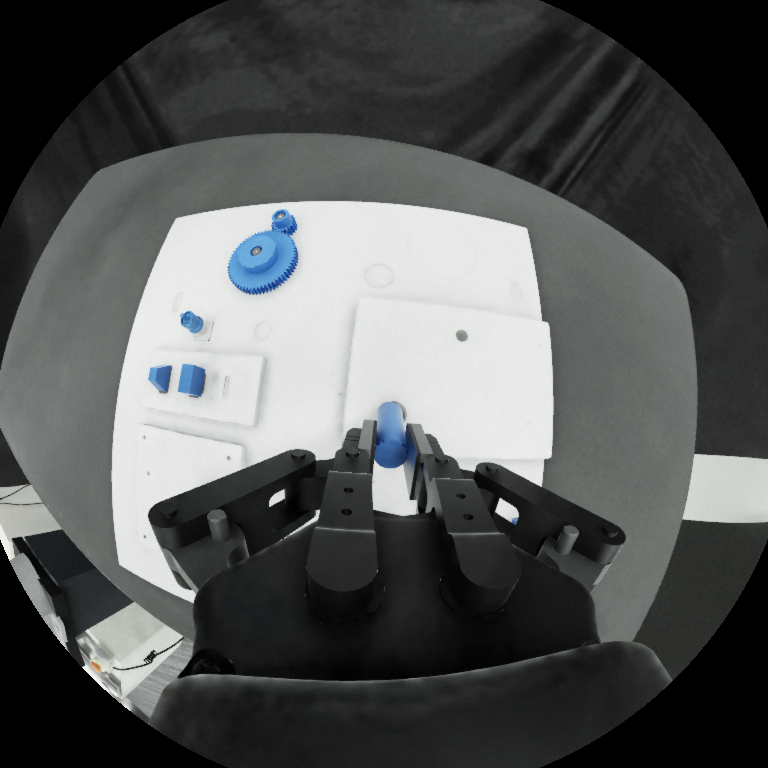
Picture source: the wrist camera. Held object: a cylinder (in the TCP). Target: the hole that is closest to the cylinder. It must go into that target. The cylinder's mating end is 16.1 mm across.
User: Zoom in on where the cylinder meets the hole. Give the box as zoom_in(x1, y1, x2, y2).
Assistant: zoom_in(330, 340, 480, 490)
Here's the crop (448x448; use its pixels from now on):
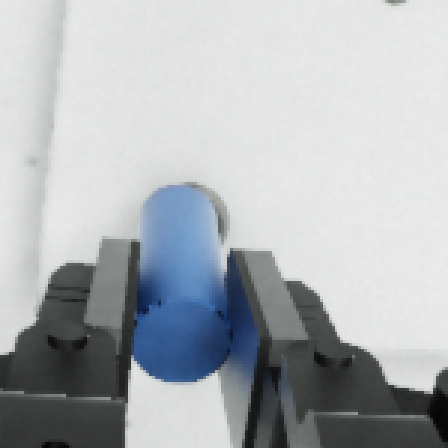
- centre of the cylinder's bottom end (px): (177, 219)
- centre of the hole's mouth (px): (190, 222)
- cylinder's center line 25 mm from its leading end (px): (180, 271)
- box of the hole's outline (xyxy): [151, 183, 228, 260]
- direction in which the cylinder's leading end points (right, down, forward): [0.00, -0.28, 0.96]
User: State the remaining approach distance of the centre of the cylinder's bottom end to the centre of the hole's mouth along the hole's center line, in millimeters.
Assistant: Can't tell exactly from nearly end-on: probably 1 to 20 mm. A side view would settle it.
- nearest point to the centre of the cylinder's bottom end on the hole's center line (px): (191, 220)
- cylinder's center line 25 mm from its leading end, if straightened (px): (184, 208)
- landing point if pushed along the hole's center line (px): (176, 220)
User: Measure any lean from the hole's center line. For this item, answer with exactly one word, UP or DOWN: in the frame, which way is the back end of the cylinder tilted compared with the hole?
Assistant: DOWN
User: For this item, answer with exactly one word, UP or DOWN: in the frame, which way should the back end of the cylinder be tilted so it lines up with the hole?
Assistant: UP
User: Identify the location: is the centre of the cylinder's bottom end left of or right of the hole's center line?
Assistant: left
